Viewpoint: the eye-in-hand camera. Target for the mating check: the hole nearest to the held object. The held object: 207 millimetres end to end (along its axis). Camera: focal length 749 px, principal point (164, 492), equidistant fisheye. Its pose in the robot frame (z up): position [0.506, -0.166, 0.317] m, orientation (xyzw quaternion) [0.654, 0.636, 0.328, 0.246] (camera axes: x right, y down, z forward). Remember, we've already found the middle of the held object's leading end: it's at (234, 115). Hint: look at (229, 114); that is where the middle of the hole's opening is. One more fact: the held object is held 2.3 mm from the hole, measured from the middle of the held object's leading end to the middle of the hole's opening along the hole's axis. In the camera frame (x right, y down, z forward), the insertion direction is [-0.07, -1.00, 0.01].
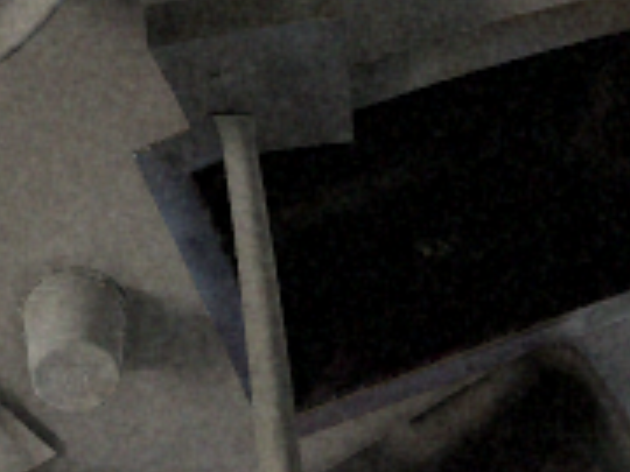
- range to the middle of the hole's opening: 24.6 cm
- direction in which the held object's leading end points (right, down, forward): [-0.04, -0.93, 0.35]
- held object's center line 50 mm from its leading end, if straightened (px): (251, 263)
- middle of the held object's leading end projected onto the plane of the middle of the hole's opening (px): (234, 109)
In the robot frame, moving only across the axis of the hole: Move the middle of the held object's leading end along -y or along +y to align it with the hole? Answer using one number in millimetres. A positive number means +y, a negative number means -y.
-0.8
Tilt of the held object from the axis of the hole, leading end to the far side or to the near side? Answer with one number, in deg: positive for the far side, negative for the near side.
+20
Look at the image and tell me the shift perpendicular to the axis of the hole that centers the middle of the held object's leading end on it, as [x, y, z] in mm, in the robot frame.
[2.5, -0.8, -2.2]
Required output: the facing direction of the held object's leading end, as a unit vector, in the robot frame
[-0.36, 0.06, -0.93]
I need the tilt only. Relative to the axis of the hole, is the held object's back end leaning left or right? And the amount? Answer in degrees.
right, 1°
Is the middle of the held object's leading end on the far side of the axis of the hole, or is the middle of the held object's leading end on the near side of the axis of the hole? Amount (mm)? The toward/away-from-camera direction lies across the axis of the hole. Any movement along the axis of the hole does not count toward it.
Can't tell exactly from this view: somewhere between 9.0 mm to the near side and 1.0 mm to the far side. I'd look again from closer, or from another side.
